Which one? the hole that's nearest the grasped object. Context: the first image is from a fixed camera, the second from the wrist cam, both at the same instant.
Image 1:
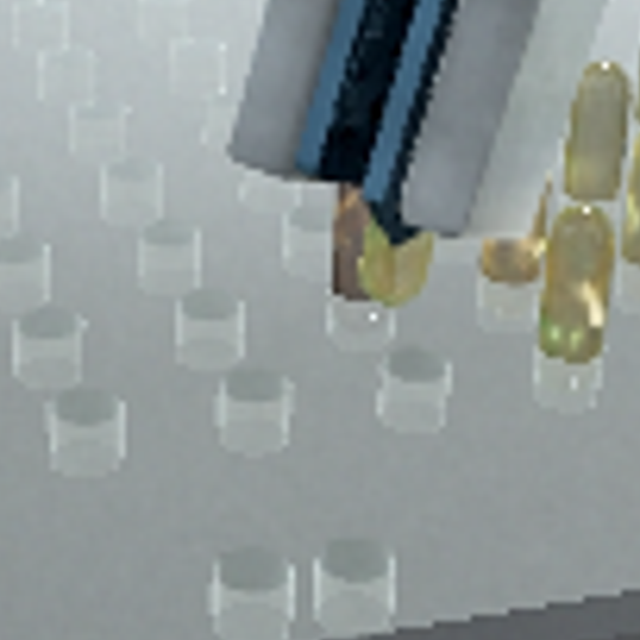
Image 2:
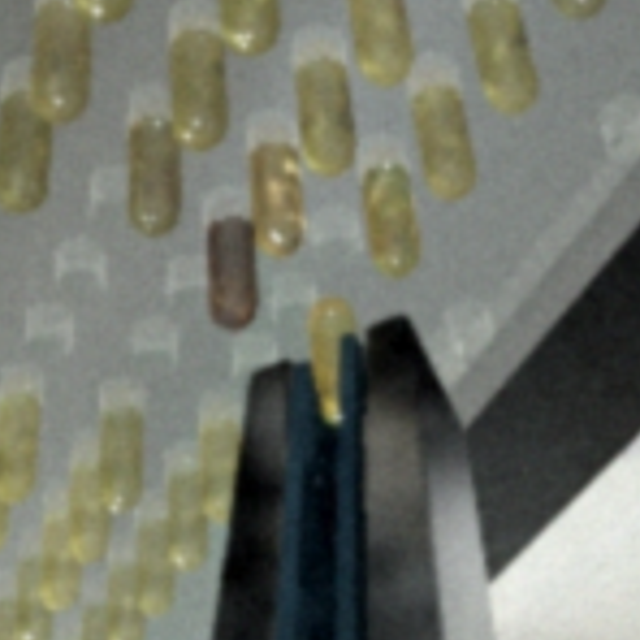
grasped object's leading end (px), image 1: (386, 303)
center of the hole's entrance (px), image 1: (416, 364)
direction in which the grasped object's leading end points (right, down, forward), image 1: [-0.19, 0.88, 0.44]
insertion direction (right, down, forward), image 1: [-0.07, 0.84, 0.54]
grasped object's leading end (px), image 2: (329, 302)
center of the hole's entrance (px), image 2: (338, 251)
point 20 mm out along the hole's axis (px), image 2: (353, 381)
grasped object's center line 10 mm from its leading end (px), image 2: (336, 360)
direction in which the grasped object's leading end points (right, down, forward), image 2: [-0.15, -0.55, 0.82]
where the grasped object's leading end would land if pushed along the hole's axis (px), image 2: (324, 263)
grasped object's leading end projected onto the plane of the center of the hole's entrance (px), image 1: (383, 364)

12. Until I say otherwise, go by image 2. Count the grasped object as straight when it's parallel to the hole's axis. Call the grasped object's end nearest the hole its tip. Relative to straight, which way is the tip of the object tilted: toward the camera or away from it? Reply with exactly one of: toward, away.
away

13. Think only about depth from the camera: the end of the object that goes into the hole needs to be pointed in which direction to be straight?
Toward the camera

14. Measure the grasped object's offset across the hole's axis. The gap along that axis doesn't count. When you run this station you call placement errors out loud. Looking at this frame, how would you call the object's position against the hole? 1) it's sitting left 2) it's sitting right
1

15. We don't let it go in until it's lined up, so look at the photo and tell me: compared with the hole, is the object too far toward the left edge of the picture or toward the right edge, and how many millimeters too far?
Toward the left edge, 2.0 mm

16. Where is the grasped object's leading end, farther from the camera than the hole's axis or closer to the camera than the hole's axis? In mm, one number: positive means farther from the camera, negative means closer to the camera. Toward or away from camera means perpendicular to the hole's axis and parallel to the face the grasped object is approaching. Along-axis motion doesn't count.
2.4

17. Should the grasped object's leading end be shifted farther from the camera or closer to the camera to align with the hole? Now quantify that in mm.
closer, 2.4 mm
